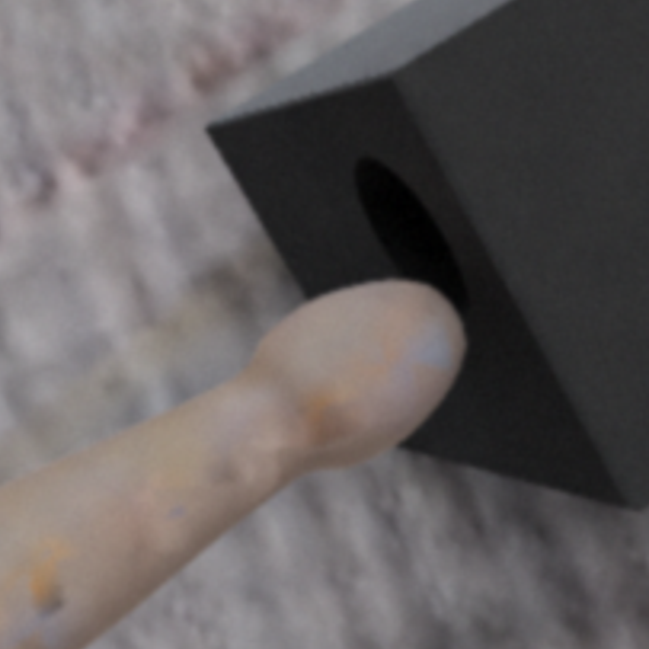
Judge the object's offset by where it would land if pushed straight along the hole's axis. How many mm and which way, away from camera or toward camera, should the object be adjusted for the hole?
5.2 mm away from the camera.
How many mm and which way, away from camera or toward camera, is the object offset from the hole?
5.2 mm toward the camera.
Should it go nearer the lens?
No
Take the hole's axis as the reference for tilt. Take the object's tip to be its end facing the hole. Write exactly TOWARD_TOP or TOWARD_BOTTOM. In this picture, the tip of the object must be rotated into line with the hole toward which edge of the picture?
TOWARD_TOP
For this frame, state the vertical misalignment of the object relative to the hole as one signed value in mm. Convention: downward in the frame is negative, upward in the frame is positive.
-6.9 mm
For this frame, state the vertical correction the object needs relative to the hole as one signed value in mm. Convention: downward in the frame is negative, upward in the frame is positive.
+6.9 mm
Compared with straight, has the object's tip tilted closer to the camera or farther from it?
Farther from the camera.
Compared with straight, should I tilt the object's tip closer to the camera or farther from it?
Closer to the camera.
